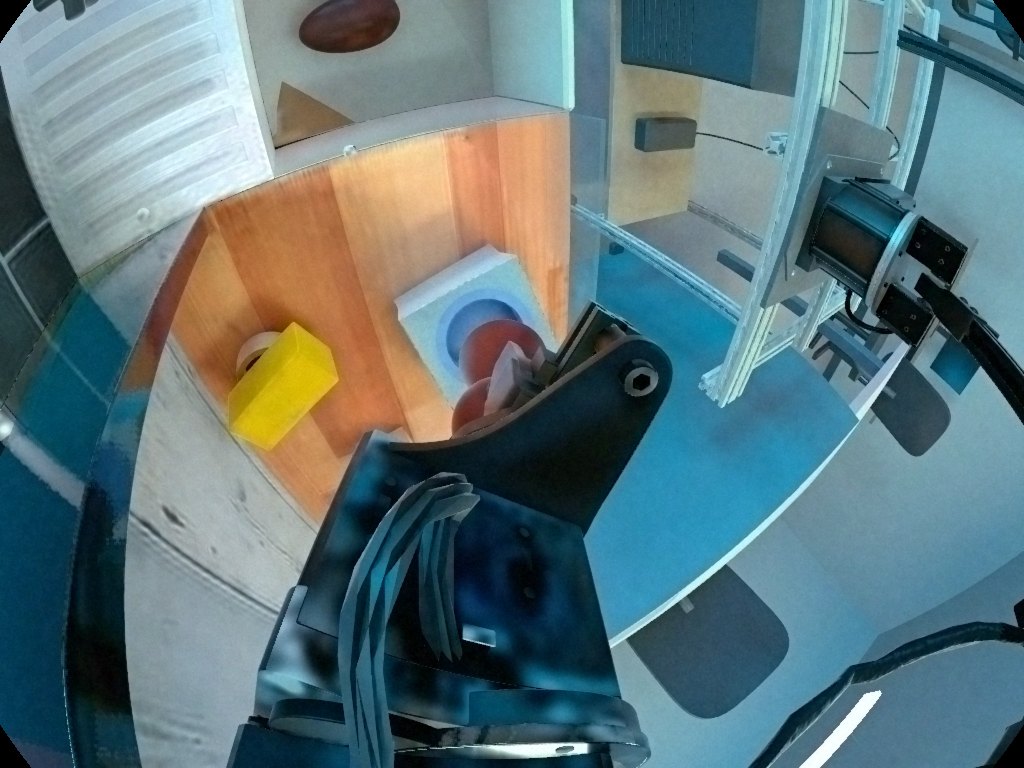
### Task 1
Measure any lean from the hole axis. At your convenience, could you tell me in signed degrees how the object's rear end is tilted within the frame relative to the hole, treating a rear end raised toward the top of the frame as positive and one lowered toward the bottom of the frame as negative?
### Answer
-4°

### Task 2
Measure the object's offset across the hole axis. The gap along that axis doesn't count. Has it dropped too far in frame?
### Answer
Yes

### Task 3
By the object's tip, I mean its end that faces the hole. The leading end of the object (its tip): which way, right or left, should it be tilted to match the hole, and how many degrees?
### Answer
Left, 15°

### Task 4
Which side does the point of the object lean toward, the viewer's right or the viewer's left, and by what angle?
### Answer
The viewer's right, 15°
